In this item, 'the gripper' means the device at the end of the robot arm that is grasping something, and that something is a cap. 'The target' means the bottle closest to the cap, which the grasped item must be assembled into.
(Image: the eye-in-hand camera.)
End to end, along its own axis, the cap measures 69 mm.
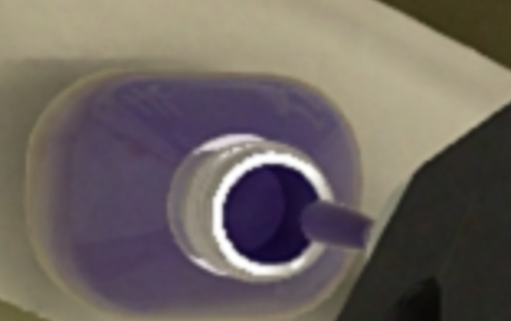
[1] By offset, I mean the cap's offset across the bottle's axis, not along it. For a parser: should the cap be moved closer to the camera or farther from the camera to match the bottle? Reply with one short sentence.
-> It should be moved closer to the camera.
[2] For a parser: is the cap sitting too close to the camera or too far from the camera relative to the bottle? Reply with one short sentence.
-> It is too far from the camera.
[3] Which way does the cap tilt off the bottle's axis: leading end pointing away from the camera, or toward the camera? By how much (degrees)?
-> Toward, 9°
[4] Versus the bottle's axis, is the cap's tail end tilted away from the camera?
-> Yes
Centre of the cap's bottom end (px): x=315, y=219
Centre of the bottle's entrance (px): x=272, y=214
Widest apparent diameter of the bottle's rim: 100 px
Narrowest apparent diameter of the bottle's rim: 96 px
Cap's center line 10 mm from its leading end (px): x=364, y=233
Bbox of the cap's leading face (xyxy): [295, 198, 335, 241]
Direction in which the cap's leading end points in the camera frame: [-0.50, -0.07, 0.87]
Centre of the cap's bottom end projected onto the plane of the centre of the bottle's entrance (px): x=302, y=216
